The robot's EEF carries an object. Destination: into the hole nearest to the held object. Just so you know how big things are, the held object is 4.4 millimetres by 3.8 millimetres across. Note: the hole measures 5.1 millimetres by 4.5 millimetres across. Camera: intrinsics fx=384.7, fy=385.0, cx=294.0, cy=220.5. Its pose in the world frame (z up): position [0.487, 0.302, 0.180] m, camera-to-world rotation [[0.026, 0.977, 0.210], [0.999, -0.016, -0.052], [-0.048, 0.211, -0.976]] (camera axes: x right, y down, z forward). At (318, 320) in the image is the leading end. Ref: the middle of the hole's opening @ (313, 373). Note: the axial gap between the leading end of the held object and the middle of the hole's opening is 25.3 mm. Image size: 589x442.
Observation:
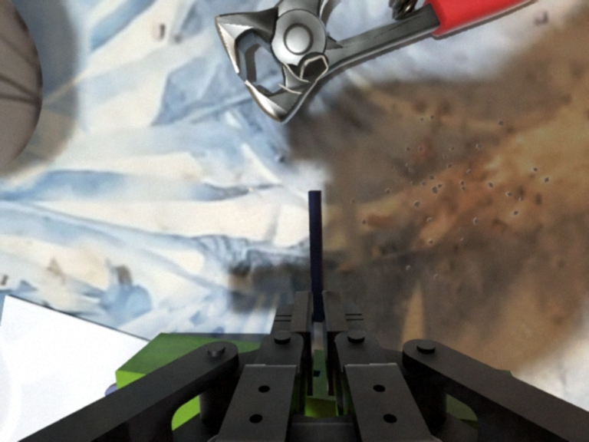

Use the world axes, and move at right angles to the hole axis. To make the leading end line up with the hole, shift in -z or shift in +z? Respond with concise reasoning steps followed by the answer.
Move right ≈ -2.1 mm, along [0.00, 1.00, 0.00]
Move away from the camera ≈ 2.6 mm, along [0.00, 0.00, -1.00]
z: -2.1 × 0.0 + 2.6 × -1.0 = -2.6 mm
Final answer: -z

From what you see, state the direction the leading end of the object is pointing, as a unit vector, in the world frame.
[1.00, 0.01, 0.01]

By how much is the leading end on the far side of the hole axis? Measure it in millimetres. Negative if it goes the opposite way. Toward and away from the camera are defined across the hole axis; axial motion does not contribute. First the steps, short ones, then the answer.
Leading end at (318, 320), hole at (313, 373)
Gap along the axis ≈ 25.3 mm
Pushed straight in, it lands at (318, 377)
Its miss has a component of 3.8 px towards the camera
Scale that way ≈ 1.45 px/mm
Offset = 3.8 / 1.45 = 2.6 mm
Final answer: -2.6

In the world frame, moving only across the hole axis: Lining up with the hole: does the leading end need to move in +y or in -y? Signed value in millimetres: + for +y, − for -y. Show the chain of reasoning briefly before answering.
Move right ≈ -2.1 mm, along [0.00, 1.00, 0.00]
Move away from the camera ≈ 2.6 mm, along [0.00, 0.00, -1.00]
y: -2.1 × 1.0 + 2.6 × 0.0 = -2.1 mm
Final answer: -2.1

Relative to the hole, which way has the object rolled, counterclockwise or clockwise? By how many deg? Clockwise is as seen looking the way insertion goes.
Hard to tell from this view: probably between 11° clockwise and 27° counterclockwise. I'd look again from closer, or from another side.

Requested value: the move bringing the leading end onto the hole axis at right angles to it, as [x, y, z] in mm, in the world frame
[0.0, -2.1, -2.6]

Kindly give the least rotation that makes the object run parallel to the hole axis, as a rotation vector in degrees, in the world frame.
[0, 1, -1]

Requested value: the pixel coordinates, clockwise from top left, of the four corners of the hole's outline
(308, 369), (320, 370), (318, 377), (306, 375)

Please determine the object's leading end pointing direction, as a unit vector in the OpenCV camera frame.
[0.04, 0.98, 0.20]

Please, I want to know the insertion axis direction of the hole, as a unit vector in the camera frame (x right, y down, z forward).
[0.03, 0.98, 0.21]

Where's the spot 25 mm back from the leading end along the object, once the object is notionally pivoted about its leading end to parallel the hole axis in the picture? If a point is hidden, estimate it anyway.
(317, 260)
